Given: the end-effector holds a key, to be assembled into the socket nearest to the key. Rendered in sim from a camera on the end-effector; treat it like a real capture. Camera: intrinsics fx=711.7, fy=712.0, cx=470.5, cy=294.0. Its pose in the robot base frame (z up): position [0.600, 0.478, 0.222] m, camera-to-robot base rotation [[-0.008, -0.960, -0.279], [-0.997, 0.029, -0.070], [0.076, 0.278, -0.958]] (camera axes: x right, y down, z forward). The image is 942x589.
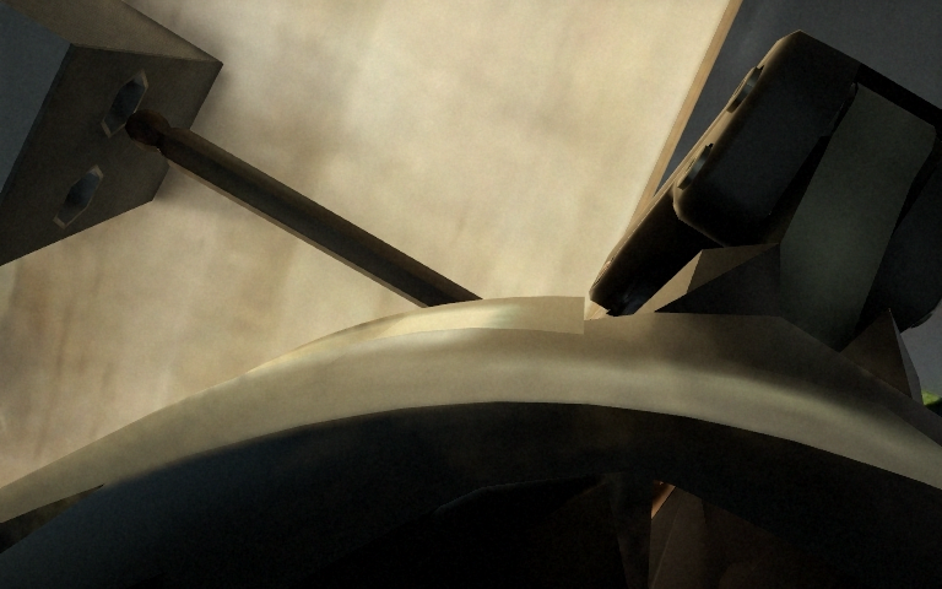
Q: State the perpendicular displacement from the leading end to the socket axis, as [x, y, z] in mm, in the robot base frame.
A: [2.6, -1.7, 2.6]
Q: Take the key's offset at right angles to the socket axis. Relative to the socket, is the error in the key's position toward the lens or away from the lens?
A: Away from the lens
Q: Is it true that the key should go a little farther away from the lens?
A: No
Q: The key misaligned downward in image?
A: Yes
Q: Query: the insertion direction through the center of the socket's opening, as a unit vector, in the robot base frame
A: [0.54, 0.84, 0.00]
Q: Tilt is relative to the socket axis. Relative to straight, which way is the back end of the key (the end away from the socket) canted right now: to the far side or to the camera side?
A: Camera side
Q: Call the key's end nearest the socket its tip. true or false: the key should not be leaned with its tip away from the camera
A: true
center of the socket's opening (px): [125, 103]
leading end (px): [132, 121]
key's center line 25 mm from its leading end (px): [236, 181]
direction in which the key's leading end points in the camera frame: [-0.85, -0.50, -0.15]
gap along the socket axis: 2.0 mm
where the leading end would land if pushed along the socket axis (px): [124, 116]
